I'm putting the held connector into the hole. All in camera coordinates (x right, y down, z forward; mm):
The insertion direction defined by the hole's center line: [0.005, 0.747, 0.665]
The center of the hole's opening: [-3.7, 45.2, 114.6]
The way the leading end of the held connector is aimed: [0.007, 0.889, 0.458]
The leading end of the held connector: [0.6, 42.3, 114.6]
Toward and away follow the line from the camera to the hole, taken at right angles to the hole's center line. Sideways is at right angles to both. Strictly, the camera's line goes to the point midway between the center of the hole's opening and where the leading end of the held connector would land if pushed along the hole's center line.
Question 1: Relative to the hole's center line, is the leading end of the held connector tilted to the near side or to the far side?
near side
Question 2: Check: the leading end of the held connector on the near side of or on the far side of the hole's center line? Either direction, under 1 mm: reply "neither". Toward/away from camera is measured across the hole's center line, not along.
far side
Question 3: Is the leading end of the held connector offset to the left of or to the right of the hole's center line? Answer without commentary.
right
